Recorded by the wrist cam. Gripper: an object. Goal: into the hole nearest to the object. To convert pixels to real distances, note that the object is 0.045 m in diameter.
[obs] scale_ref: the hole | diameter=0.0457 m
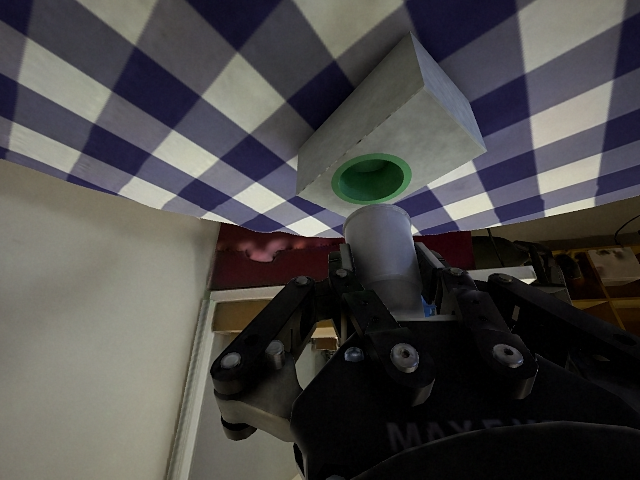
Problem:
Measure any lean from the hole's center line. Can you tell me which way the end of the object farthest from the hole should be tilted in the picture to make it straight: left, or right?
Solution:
Left
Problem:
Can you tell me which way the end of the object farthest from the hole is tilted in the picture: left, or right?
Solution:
Right
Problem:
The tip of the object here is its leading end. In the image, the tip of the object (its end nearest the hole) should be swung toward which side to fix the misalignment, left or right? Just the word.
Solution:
right
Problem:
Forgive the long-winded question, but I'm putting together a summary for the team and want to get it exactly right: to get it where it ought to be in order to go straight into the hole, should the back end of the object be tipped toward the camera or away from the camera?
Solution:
Away
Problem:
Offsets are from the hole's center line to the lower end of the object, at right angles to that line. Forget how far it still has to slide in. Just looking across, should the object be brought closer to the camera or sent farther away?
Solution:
closer
